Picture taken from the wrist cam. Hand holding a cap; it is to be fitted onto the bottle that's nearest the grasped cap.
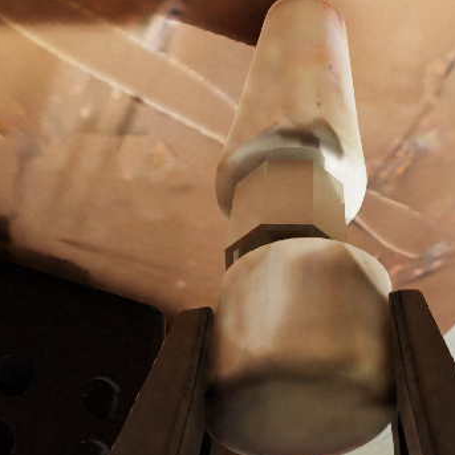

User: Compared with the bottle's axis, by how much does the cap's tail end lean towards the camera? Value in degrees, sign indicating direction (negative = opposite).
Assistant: -4
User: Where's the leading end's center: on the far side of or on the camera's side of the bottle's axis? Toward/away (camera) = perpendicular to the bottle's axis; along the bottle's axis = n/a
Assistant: camera's side
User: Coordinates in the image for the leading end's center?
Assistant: (305, 287)
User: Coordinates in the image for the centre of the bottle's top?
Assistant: (285, 267)
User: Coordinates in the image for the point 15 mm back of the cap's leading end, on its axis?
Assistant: (302, 382)
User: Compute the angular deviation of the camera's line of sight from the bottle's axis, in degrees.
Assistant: 50
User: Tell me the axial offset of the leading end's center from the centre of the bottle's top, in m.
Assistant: 0.0063
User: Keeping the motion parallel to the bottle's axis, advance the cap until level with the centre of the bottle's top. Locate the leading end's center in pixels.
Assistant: (306, 257)
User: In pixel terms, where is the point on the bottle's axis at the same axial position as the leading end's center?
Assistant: (284, 298)
